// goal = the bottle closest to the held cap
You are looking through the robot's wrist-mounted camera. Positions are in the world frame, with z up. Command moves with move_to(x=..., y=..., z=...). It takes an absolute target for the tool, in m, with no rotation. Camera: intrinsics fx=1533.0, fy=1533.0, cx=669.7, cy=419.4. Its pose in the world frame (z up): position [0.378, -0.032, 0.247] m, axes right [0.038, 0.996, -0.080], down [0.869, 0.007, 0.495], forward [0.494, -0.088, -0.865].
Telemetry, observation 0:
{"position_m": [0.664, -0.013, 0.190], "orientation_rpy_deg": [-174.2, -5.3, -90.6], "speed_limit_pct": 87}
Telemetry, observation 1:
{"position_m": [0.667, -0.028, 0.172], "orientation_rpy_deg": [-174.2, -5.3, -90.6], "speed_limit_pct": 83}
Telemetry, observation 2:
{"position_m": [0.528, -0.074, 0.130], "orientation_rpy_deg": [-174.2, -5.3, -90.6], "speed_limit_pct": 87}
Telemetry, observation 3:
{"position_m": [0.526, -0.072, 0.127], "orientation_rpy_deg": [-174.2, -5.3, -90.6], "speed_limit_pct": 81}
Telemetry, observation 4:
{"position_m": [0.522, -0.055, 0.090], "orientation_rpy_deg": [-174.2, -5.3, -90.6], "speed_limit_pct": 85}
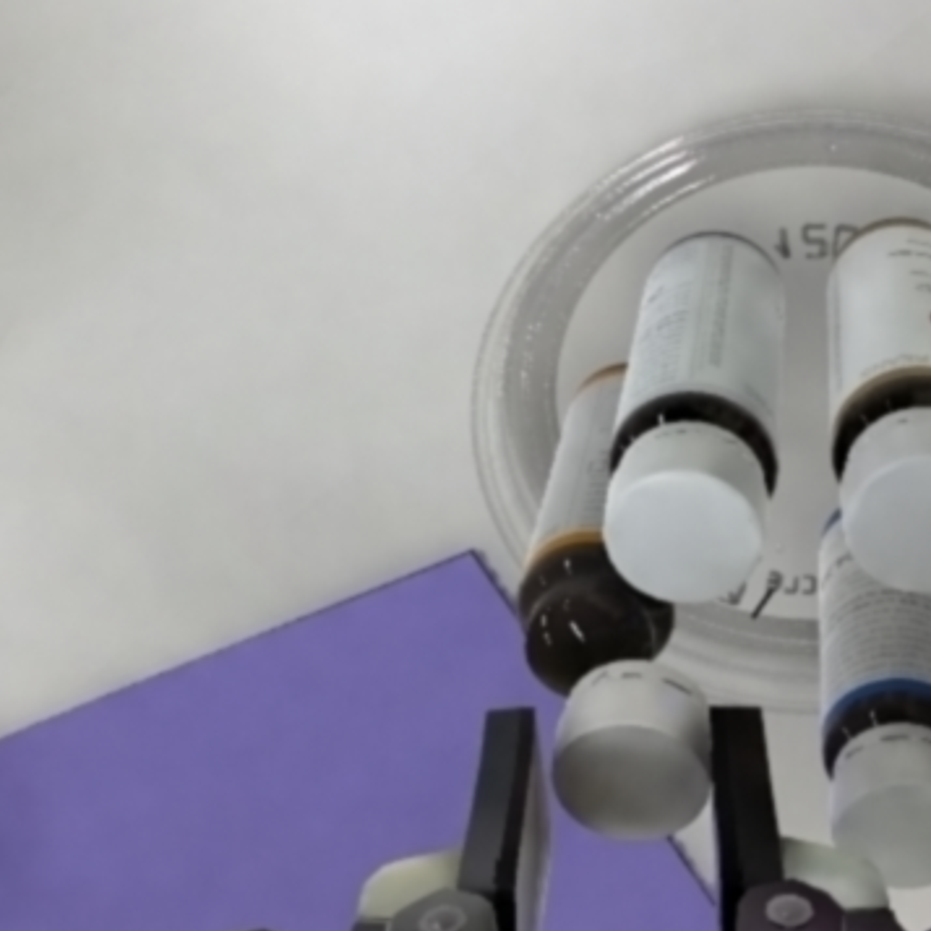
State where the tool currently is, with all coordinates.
[0.522, -0.055, 0.090]

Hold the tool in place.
move_to(x=0.522, y=-0.055, z=0.090)

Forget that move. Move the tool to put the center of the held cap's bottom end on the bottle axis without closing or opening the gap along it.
move_to(x=0.518, y=-0.063, z=0.090)
